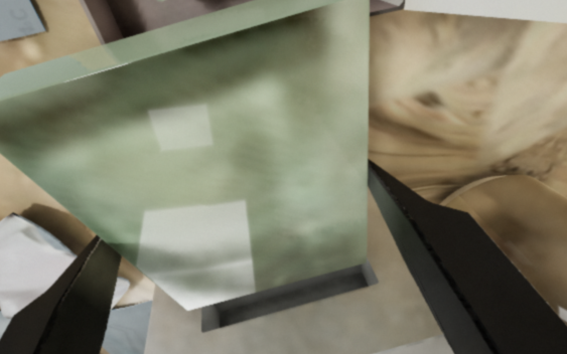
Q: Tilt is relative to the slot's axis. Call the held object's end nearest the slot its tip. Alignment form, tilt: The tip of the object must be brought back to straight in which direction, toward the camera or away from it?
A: The tip must be brought back 4° toward the camera.
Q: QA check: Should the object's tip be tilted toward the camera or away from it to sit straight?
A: The tip should be tilted 4° toward the camera.
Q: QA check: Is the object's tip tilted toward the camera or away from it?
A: The tip is tilted 4° away from the camera.
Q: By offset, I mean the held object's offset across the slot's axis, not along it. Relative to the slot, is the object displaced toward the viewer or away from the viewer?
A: Away from the viewer
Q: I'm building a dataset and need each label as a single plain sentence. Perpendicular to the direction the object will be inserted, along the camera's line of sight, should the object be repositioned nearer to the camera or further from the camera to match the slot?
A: It should be repositioned nearer to the camera.
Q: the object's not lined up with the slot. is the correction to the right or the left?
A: to the right
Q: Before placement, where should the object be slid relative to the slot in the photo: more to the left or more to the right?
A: It should be slid more to the right.
